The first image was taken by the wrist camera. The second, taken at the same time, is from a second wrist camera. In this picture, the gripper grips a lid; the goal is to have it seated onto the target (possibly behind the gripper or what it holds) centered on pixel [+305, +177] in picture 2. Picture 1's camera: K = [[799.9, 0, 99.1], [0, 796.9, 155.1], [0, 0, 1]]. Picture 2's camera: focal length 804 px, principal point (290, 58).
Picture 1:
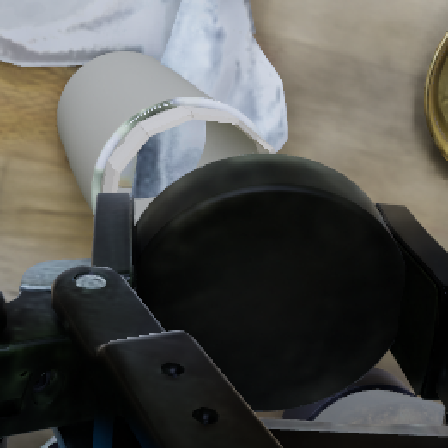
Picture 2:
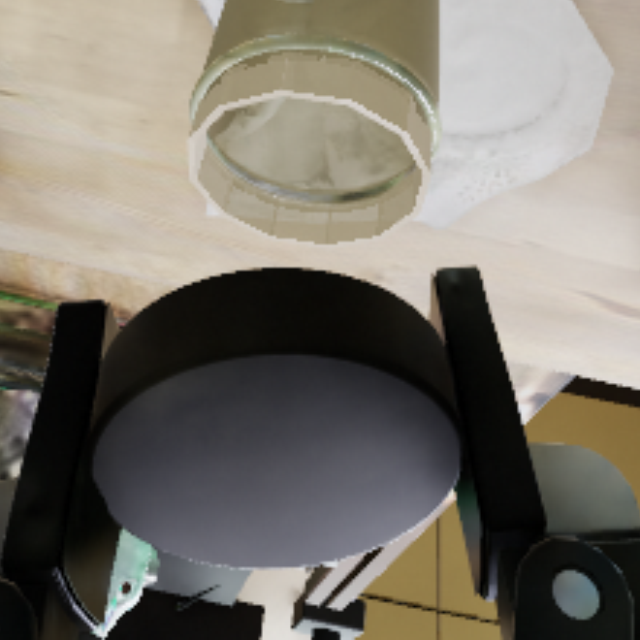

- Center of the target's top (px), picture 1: (198, 203)
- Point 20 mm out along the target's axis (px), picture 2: (290, 273)
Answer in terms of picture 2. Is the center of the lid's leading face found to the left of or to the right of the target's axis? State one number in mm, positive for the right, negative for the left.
0
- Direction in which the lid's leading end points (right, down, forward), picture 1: [0.02, -0.44, 0.90]
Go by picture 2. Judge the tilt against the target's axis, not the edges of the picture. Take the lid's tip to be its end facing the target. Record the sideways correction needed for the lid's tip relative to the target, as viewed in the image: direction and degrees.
Right, 8.5°
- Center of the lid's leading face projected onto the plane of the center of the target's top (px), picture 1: (196, 205)
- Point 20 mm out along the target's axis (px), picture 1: (225, 232)
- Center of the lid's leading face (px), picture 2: (276, 387)
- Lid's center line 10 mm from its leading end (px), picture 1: (263, 298)
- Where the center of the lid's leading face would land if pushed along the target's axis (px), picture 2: (308, 176)
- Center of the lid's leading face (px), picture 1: (255, 267)
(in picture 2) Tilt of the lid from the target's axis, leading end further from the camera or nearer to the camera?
Further
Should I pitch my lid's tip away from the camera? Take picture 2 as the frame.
No.
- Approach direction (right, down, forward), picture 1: [-0.17, -0.25, 0.95]
